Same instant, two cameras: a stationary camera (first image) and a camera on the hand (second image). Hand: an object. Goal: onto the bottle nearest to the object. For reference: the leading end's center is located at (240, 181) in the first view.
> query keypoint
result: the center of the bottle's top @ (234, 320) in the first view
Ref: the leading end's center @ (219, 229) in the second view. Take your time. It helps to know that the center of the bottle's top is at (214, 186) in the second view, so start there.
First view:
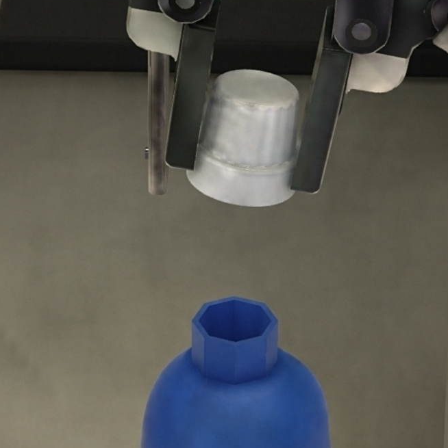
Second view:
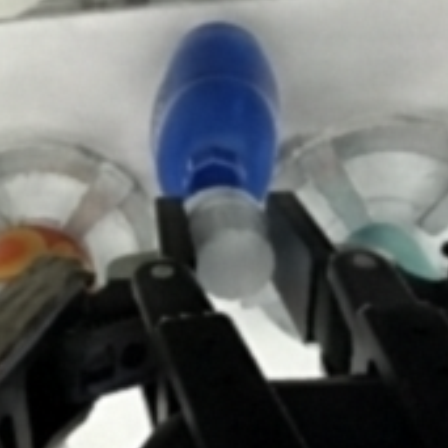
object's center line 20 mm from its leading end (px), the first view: (255, 101)
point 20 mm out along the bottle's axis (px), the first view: (234, 247)
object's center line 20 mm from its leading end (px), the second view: (232, 260)
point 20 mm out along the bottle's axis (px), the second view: (215, 213)
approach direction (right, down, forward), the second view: [0.14, -0.41, 0.90]
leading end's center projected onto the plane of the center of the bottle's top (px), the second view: (218, 178)
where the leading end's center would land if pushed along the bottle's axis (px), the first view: (240, 313)

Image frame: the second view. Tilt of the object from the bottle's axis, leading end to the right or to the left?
left

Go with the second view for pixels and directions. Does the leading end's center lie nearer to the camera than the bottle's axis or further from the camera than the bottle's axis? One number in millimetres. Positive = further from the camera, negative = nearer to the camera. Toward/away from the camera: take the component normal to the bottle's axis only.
-3

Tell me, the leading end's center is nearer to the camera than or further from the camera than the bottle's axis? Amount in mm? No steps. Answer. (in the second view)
nearer, 3 mm

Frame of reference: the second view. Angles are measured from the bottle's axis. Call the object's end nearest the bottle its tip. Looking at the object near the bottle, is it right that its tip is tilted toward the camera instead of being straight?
No

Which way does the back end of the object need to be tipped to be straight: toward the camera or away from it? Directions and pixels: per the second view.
The back end needs to be tipped away from the camera.

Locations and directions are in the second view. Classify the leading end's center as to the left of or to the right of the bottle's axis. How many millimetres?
right, 1 mm

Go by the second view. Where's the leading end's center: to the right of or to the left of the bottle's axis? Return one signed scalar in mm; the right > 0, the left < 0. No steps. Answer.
+1

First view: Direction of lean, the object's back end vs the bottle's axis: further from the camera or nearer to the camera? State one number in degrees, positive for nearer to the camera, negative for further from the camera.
-4

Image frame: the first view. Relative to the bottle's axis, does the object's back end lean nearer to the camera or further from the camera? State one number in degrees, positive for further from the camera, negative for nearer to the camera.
+4
